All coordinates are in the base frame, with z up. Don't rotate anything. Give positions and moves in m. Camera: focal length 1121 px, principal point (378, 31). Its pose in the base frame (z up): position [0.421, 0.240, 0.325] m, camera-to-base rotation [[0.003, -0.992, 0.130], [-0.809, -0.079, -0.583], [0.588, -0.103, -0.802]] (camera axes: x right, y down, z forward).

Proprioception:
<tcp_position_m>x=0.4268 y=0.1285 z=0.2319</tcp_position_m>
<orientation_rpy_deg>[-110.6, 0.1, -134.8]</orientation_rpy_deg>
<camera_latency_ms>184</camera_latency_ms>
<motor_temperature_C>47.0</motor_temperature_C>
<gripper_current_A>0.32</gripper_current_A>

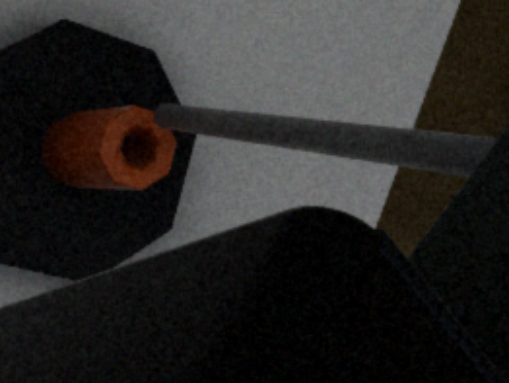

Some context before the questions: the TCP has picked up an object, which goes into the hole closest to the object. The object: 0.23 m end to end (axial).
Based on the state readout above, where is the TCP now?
x=0.4268 y=0.1285 z=0.2319
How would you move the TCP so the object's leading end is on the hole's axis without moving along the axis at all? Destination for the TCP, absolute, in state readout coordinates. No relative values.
x=0.4192 y=0.1293 z=0.2319
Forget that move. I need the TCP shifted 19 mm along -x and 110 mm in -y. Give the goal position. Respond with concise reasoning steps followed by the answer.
Now at x=0.4268 y=0.1285 z=0.2319
Move by x=-0.0190 y=-0.1100 z=0.0000
x: 0.4268 - 0.0190 = 0.4078
y: 0.1285 - 0.1100 = 0.0185
z: 0.2319 + 0.0000 = 0.2319
Answer: x=0.4078 y=0.0185 z=0.2319
